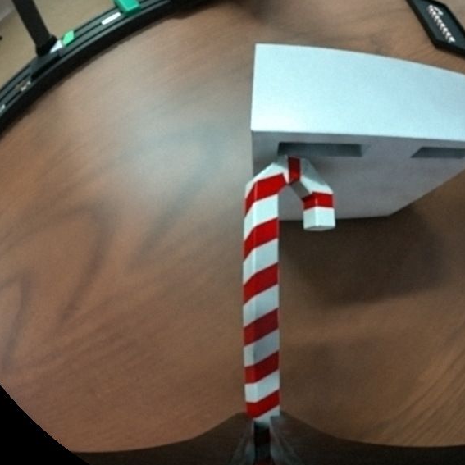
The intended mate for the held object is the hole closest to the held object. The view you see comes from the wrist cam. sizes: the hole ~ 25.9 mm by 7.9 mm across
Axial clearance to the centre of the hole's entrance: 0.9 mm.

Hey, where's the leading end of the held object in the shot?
(291, 160)

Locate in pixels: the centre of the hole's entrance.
(324, 149)

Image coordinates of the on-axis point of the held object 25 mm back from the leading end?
(292, 249)

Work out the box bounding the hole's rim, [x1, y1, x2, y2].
[276, 141, 372, 157]

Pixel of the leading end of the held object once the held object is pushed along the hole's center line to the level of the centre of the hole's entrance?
(290, 158)

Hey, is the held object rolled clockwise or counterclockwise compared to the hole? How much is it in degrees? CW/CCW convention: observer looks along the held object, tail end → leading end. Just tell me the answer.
23.7° clockwise

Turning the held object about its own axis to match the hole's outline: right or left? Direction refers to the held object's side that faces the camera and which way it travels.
Left

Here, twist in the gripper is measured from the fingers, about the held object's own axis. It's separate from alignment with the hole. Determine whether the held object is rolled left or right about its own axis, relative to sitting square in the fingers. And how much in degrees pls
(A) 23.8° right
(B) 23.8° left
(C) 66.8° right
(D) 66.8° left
A

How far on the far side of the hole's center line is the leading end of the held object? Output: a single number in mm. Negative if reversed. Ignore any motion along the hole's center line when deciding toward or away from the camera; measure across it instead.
+3.3

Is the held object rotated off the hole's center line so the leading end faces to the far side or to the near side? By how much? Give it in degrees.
2.0° to the near side

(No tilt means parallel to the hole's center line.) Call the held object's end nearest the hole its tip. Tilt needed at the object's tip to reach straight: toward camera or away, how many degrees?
Away, 2.0°

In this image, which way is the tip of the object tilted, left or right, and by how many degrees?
Right, 1.8 degrees

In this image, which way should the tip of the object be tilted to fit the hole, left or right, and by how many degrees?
Left, 1.8 degrees
